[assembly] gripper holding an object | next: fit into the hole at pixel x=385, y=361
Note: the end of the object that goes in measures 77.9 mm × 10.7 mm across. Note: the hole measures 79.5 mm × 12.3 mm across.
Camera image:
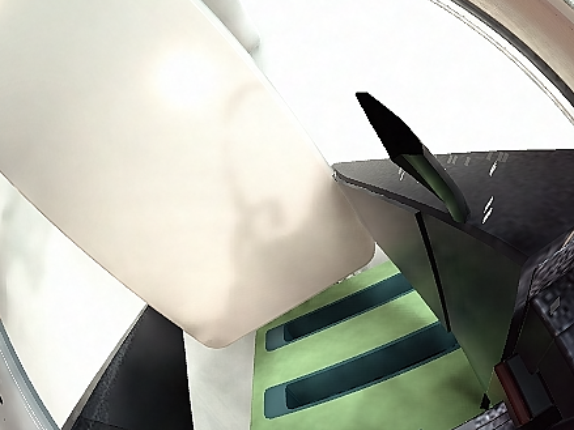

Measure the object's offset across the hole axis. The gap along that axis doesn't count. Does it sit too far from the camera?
Yes.
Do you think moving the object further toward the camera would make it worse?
No
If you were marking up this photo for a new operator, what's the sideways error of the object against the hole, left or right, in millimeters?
Left, 19.3 mm
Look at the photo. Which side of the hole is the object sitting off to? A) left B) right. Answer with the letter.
A
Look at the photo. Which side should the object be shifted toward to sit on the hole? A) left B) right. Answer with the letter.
B
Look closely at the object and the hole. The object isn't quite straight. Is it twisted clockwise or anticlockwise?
anticlockwise
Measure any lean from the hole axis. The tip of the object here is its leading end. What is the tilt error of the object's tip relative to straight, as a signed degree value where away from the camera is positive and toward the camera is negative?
+5°
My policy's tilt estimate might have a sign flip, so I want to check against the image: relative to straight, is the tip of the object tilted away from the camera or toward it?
The tip is tilted away from the camera.
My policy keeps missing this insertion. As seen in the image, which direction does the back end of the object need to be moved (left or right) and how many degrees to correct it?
Right, 8 degrees
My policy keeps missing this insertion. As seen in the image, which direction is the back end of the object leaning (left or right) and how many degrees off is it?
Left, 8 degrees
